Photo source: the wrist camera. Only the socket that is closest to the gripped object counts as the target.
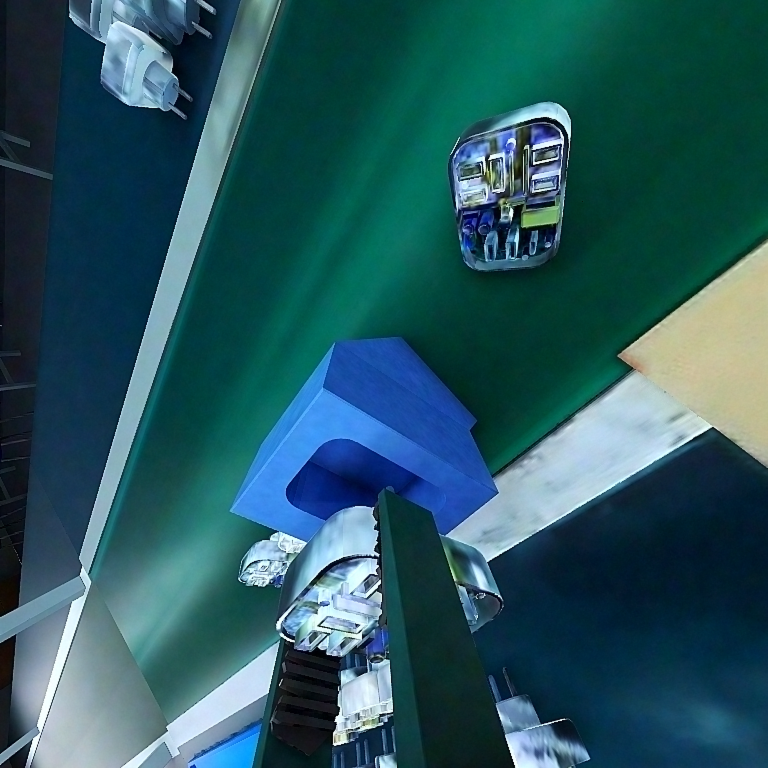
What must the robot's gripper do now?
Swing the gripped object's tail end 5° left, pivoting on its leading end. Move the gripped object 6.6 mm left. Then push it straight in.
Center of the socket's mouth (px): (367,498)
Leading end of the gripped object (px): (379,498)
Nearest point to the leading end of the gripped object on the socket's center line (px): (367,499)
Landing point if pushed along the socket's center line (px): (379,497)
